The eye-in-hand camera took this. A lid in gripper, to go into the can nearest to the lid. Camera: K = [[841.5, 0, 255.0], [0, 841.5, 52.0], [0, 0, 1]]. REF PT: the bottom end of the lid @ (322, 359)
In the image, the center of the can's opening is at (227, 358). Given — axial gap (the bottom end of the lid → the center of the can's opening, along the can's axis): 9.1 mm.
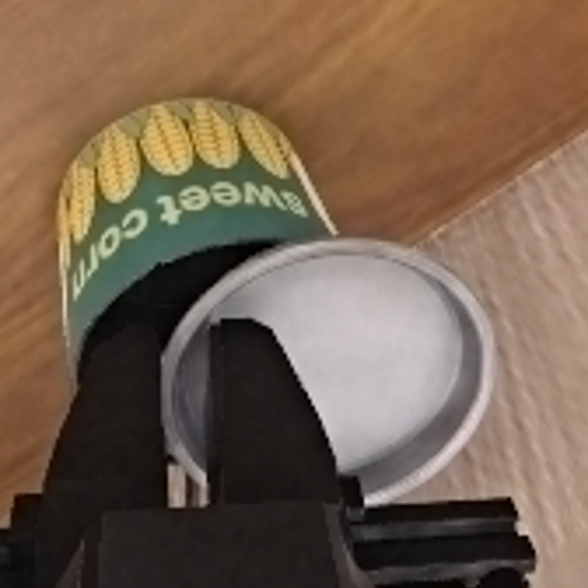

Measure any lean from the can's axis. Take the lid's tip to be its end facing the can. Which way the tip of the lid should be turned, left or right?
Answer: It should be turned to the left.

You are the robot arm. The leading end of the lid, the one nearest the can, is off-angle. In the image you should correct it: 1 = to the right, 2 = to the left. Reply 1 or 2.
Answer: 2

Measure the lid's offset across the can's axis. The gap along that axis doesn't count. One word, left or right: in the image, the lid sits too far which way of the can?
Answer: right

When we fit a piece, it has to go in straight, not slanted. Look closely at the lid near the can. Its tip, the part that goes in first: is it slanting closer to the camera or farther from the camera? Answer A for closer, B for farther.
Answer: B
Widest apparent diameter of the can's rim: 298 px
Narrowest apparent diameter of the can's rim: 206 px
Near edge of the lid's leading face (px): (285, 240)
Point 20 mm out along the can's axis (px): (250, 438)
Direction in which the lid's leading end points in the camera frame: [-0.12, -0.35, 0.93]
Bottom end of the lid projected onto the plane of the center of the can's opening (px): (308, 327)
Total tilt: 10 deg
